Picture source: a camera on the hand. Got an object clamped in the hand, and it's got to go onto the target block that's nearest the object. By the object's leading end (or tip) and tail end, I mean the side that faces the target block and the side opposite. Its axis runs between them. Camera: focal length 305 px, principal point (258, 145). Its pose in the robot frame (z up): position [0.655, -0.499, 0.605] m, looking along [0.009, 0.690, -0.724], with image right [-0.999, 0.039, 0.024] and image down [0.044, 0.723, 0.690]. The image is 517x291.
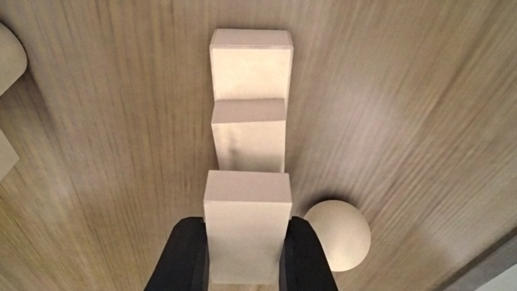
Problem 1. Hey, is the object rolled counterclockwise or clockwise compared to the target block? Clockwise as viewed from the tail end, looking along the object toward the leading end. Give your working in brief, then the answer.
Across its leading end, its midline runs from (212, 219) to (280, 220)
Matched to the target block, that would run from (212, 221) to (280, 218)
So it's rolled about 6° clockwise
=> clockwise

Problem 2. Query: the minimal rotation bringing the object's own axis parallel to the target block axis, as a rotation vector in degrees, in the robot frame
[-2, 0, 0]

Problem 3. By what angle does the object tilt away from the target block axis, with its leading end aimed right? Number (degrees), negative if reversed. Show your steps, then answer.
Leading end at (246, 220)
10 mm back along its center line: (245, 240)
If it were straight, that would be at (246, 241)
The difference has a component of 0.2 px left
At about 2.44 px/mm, that's 0.2 / 2.44 = 0.1 mm
Its tail end leans asin(0.1 / 10) = 1° that way, so its leading end points right
=> 1

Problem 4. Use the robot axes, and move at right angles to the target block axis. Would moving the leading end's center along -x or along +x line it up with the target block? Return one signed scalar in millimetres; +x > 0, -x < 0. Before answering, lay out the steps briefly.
Move right ≈ 2.7 mm, along [-1.00, 0.06, 0.00]
Move to the far side ≈ -13.3 mm, along [0.06, 1.00, 0.00]
x: 2.7 × -1.0 + -13.3 × 0.06 = -3.5 mm
=> -3.5

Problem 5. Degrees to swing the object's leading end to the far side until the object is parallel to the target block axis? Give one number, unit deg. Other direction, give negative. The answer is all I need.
-2

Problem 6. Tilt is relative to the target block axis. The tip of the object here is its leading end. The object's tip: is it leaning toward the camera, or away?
away

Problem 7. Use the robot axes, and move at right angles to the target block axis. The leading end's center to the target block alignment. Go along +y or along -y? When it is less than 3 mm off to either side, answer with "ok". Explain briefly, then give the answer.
Move right ≈ 2.7 mm, along [-1.00, 0.06, 0.00]
Move to the far side ≈ -13.3 mm, along [0.06, 1.00, 0.00]
y: 2.7 × 0.06 + -13.3 × 1.0 = -13.1 mm
=> -y

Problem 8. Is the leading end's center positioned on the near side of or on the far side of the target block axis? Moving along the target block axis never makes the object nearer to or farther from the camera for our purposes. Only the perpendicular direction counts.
far side

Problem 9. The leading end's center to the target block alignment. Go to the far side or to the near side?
near side
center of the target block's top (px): (252, 175)
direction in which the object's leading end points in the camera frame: [-0.01, -0.66, 0.75]
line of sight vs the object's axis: 55 degrees
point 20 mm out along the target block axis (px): (252, 214)
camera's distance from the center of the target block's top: 13.4 cm

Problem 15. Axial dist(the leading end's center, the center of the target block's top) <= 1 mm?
no
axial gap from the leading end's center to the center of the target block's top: 13.9 mm
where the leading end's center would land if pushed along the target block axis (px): (246, 194)
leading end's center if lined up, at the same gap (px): (252, 201)
